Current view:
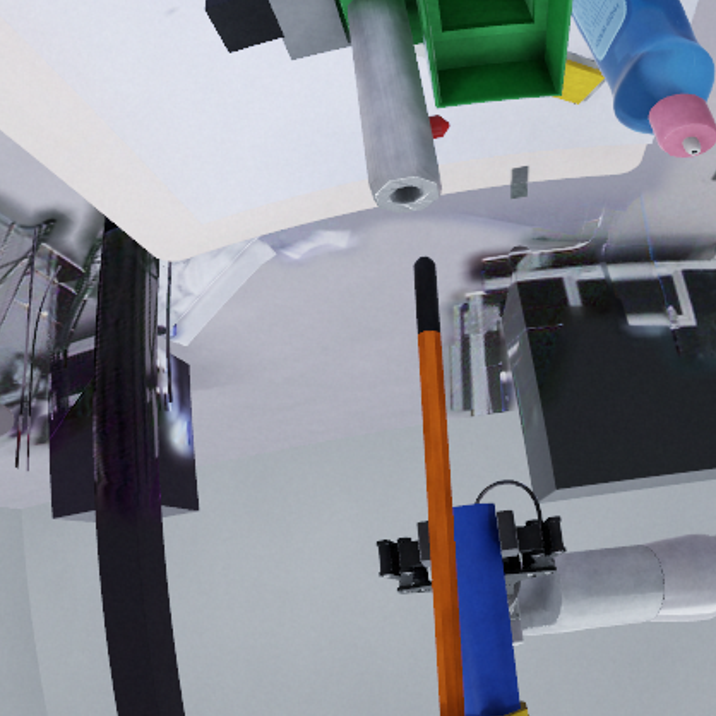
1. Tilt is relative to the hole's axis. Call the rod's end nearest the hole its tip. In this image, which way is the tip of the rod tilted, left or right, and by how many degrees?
Right, 4 degrees
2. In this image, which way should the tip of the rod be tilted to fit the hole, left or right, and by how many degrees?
Left, 4 degrees
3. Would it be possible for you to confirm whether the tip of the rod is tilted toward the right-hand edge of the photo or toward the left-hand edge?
It is tilted toward the right-hand edge.
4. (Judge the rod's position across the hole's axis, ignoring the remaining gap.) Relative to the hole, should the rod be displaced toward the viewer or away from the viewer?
Away from the viewer
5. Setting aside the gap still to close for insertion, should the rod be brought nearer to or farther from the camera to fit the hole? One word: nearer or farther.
farther
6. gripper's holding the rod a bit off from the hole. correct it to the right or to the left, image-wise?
to the left
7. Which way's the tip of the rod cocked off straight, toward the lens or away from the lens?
Away
